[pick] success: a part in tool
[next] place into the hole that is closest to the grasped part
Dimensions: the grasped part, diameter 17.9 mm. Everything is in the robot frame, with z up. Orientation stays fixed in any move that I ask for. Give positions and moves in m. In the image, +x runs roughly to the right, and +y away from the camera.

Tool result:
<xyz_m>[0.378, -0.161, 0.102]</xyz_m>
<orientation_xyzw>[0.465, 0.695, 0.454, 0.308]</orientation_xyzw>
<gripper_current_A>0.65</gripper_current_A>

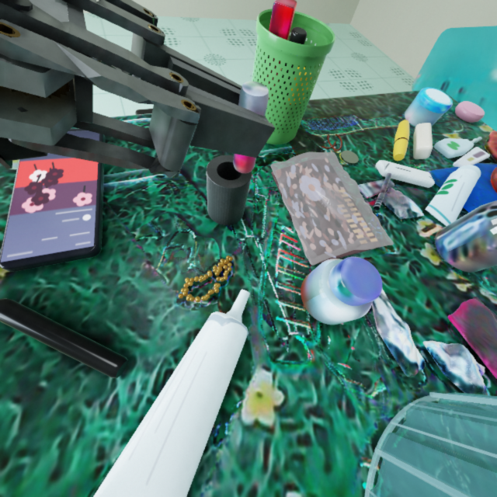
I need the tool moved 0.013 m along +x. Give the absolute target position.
[0.391, -0.161, 0.102]
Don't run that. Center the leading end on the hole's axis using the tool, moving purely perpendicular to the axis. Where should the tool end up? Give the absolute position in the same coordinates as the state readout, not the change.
[0.367, -0.159, 0.102]
